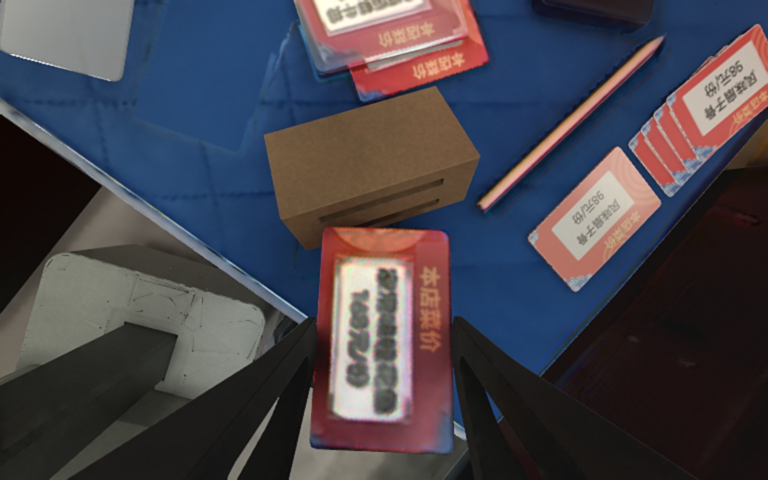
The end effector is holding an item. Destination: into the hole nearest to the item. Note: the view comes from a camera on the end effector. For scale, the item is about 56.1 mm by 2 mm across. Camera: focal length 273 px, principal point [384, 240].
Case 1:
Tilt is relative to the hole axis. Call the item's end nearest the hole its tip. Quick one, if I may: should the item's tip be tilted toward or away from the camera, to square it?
Away
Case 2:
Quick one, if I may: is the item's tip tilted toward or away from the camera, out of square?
Toward
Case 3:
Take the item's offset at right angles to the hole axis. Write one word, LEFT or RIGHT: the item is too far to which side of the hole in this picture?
LEFT
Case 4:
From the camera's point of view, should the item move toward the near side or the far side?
Toward the near side.
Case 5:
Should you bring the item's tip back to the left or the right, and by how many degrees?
The left, 22°
